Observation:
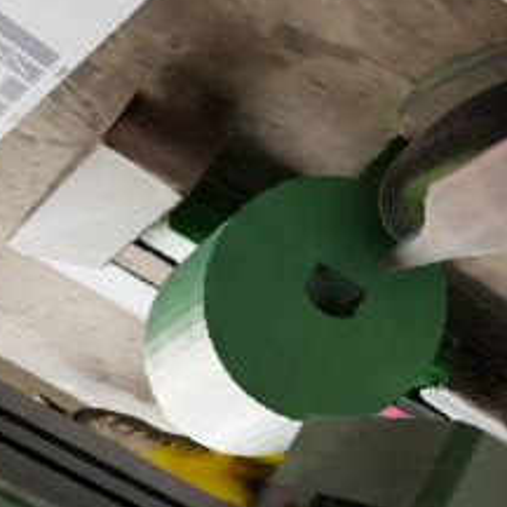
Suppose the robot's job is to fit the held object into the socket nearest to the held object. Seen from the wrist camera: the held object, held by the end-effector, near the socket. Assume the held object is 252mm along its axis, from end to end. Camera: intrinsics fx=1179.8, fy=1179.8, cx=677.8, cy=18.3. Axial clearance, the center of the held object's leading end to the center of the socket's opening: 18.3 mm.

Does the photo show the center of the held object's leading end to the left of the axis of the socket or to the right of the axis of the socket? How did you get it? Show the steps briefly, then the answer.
Leading end at (381, 266), socket at (333, 294)
Gap along the axis ≈ 18.3 mm
Pushed straight in, it lands at (350, 286)
Its miss has a component of 16.0 px to the right
Scale that way ≈ 4.06 px/mm
Offset = 16.0 / 4.06 = 3.9 mm
=> right
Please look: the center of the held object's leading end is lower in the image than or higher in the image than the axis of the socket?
higher
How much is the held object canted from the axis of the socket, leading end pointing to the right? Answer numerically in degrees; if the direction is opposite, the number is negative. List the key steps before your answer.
Leading end at (381, 266)
50 mm back along its center line: (477, 223)
If it were straight, that would be at (482, 203)
The difference has a component of 3.5 px to the left
At about 4.63 px/mm, that's 3.5 / 4.63 = 0.8 mm
Its back end leans asin(0.8 / 50) = 1° that way, so its leading end points to the right
=> +1
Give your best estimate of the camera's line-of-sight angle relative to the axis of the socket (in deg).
25 deg
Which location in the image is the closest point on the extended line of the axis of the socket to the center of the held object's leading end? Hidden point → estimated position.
(363, 275)
